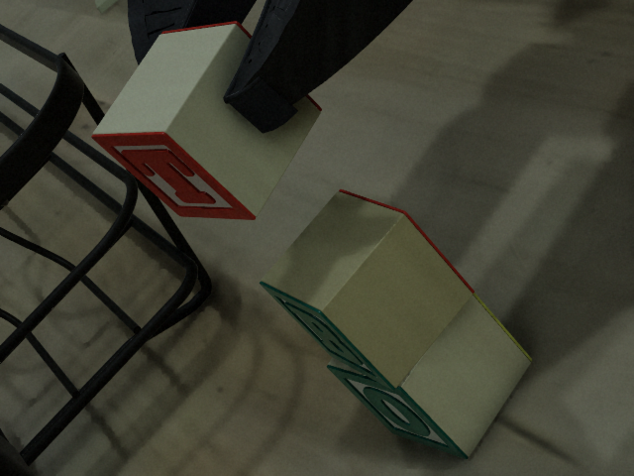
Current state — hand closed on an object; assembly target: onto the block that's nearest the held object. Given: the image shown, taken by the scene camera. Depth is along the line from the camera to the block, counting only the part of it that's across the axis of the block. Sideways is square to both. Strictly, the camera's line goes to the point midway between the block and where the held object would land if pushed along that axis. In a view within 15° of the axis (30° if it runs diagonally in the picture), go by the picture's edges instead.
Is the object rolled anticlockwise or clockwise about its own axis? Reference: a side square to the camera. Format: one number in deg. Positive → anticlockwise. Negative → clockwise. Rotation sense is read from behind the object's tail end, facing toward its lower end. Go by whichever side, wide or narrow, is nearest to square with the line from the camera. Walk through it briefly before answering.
Across its lower end, its midline runs from (216,218) to (282,112)
Square to the camera, that would run from (203,213) to (296,115)
So it's rolled about 24° anticlockwise
Answer: 24
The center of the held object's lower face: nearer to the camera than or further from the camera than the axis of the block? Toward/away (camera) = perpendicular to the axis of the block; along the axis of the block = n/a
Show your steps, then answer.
Lower end at (250,164), block at (329,247)
Gap along the axis ≈ 26.0 mm
Pushed straight on, it lands at (319,238)
Its miss has a component of 13.6 px further from the camera
Scale that way ≈ 2.18 px/mm
Offset = 13.6 / 2.18 = 6.2 mm
Answer: further
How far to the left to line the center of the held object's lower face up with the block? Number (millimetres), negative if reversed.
-0.4
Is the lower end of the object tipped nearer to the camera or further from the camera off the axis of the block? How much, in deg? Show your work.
If it were straight, the object would be seen about 64° from end-on
It's seen about 62° from end-on
Its tail end leans 64 - 62 = 2° nearer to the camera, so its lower end points further from the camera
Answer: 2 degrees further
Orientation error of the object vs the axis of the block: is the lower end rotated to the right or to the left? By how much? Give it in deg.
3 degrees right
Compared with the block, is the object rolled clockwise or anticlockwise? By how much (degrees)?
13 degrees anticlockwise
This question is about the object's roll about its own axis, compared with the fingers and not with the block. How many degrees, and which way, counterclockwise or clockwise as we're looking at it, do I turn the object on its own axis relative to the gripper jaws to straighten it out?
6 degrees clockwise
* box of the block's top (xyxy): [257, 187, 406, 313]
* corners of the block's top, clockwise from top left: (339,187), (406,210), (318,313), (257,282)
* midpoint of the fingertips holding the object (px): (178,78)
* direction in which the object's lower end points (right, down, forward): [0.61, 0.59, 0.53]
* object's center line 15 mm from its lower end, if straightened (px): (207,118)
